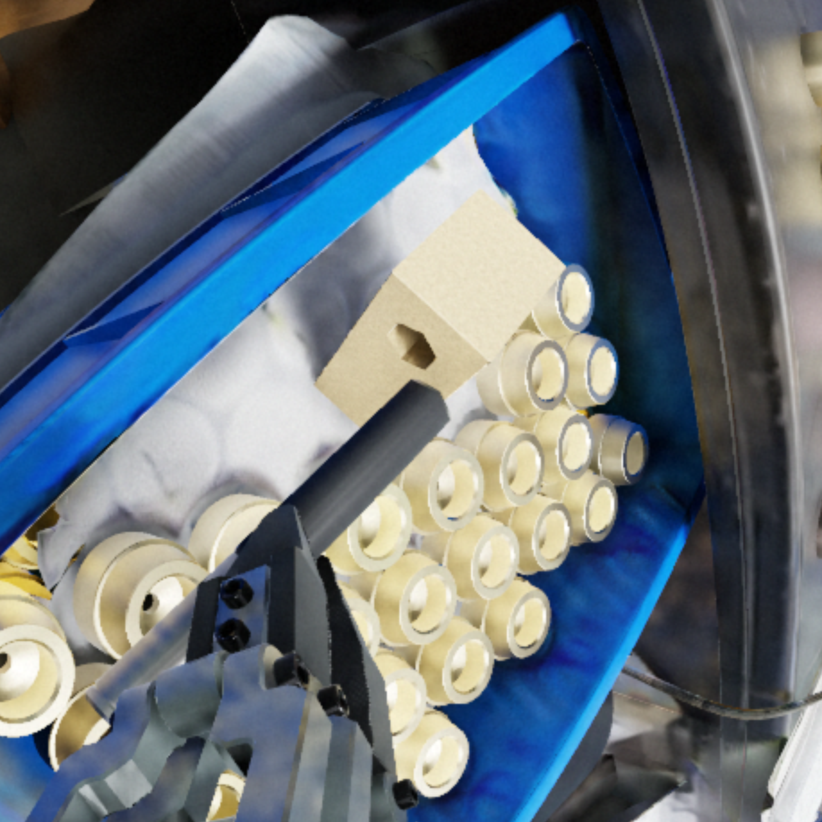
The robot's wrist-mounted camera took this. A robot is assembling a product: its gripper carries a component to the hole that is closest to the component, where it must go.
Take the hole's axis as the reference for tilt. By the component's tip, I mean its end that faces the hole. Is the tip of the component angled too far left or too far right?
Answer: Too far right
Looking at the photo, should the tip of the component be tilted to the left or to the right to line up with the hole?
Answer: To the left.
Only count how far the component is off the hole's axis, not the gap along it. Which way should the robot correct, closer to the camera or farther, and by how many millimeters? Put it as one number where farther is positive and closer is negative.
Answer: +12.5 mm
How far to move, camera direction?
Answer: 12.5 mm away from the camera.
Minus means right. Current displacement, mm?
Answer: -13.5 mm
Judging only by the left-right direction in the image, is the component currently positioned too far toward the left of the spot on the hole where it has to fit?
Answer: No
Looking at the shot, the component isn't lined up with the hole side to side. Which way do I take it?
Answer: Left
